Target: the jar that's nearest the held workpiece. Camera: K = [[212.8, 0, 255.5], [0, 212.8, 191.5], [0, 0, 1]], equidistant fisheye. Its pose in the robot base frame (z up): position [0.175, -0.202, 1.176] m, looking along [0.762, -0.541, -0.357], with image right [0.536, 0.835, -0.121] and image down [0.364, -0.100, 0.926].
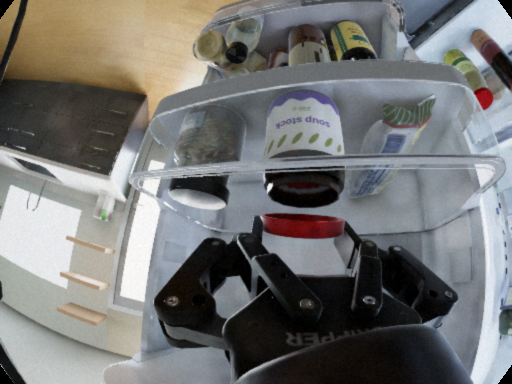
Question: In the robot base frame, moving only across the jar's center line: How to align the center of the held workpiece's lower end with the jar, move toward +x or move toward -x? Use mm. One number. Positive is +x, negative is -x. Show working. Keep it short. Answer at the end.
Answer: Move to the right ≈ -0.1 mm, along [0.37, 0.93, 0.00]
Move further from the camera ≈ -0.6 mm, along [0.93, -0.37, 0.00]
x: -0.1 × 0.37 + -0.6 × 0.93 = -0.6 mm
So: -0.6

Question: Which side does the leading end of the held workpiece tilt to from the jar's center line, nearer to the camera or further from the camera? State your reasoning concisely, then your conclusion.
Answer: If it were straight, the held workpiece would be seen about 75° from end-on
It's seen about 95° from end-on
Its back end leans 95 - 75 = 20° further from the camera, so its leading end points nearer to the camera
So: nearer

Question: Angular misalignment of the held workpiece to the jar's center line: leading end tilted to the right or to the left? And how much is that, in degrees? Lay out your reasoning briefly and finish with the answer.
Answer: Leading end at [302, 216]
10 mm back along its center line: [301, 229]
If it were straight, that would be at [302, 229]
The difference has a component of 0.1 px to the left
At about 1.32 px/mm, that's 0.1 / 1.32 = 0.1 mm
Its back end leans asin(0.1 / 10) = 1° that way, so its leading end points to the right
So: 1° right

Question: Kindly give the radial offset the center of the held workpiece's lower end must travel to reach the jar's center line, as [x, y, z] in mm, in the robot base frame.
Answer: [-0.6, 0.1, 0.0]

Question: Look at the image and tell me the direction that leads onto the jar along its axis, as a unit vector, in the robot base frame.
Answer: [0.00, 0.00, -1.00]

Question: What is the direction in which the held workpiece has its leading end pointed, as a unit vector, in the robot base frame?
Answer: [-0.32, 0.13, -0.94]

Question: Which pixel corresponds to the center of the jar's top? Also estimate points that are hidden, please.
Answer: [303, 197]

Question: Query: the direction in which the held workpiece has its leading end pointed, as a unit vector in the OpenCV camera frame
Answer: [0.05, -1.00, 0.02]

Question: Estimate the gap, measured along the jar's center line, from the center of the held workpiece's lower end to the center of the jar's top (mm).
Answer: 15.8

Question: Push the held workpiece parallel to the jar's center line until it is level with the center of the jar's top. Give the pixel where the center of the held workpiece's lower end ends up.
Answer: [303, 197]

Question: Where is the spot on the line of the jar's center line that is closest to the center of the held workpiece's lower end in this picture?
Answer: [302, 216]
